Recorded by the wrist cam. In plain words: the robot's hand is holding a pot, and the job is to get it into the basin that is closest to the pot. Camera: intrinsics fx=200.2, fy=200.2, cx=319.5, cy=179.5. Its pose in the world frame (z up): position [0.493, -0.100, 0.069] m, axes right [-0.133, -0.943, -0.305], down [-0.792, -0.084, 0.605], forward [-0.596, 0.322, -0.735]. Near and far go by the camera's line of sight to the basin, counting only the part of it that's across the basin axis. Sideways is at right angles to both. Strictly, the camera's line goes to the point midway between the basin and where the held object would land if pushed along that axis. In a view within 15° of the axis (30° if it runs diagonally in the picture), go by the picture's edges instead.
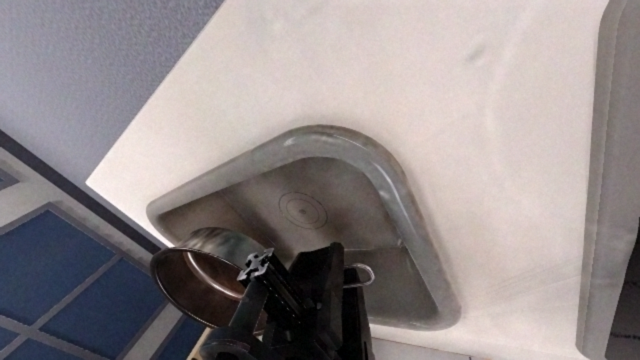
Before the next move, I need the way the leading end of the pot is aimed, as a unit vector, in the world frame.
[-0.16, 0.12, -0.98]
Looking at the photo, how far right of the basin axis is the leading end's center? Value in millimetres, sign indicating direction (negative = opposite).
-28.1
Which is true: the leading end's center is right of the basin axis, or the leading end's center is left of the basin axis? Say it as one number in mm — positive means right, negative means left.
-28.1
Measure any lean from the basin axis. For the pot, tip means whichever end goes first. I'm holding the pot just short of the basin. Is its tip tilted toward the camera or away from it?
Away from the camera.
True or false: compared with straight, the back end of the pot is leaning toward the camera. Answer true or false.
true
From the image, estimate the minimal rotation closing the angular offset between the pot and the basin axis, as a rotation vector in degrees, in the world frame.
[-7, -9, 0]
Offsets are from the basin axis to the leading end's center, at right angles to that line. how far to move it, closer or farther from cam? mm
closer, 13.8 mm
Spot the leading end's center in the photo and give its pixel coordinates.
[235, 265]
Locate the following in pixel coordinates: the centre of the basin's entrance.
[273, 266]
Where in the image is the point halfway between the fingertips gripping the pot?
[330, 262]
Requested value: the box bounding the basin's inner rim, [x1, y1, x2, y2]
[143, 133, 453, 332]
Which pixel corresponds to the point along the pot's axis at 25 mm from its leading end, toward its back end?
[216, 293]
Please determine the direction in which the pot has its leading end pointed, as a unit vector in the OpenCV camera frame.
[0.21, -0.48, 0.85]
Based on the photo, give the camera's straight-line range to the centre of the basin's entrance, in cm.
18.6 cm
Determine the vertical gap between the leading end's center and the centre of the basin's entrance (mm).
8.4 mm
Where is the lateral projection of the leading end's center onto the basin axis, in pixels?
[268, 276]
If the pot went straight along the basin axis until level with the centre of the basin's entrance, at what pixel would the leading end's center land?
[241, 256]
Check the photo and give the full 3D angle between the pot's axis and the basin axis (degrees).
11 degrees
